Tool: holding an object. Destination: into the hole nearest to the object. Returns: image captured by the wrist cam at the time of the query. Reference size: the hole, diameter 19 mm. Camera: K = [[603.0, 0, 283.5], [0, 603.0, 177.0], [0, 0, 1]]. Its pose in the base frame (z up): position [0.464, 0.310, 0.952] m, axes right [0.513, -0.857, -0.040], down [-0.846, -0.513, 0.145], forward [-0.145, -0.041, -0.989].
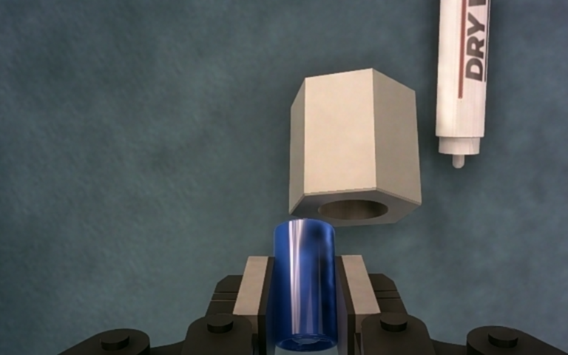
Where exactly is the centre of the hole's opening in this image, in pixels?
x=353, y=210
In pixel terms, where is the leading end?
x=304, y=231
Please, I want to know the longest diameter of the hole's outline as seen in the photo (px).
71 px
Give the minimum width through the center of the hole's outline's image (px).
20 px
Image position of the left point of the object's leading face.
x=273, y=232
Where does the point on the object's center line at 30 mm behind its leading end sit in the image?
x=306, y=344
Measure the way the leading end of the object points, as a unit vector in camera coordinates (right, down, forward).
[0.00, -0.87, 0.50]
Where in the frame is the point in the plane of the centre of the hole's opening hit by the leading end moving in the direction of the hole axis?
x=304, y=209
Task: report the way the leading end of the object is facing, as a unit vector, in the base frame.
[0.66, 0.43, -0.62]
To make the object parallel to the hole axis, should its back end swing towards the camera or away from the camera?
Away
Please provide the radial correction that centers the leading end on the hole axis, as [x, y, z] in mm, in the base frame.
[6.8, -11.3, 0.1]
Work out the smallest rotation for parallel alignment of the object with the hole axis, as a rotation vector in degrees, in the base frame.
[5, -9, -1]
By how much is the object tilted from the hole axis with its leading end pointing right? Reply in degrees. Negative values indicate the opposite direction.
-2
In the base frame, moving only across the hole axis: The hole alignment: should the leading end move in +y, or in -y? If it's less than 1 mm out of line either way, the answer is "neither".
-y
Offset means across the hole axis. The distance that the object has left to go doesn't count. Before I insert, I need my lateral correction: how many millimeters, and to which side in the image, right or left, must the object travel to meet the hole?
13.2 mm, right
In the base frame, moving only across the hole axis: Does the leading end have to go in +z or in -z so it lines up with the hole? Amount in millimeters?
+z, 0.1 mm
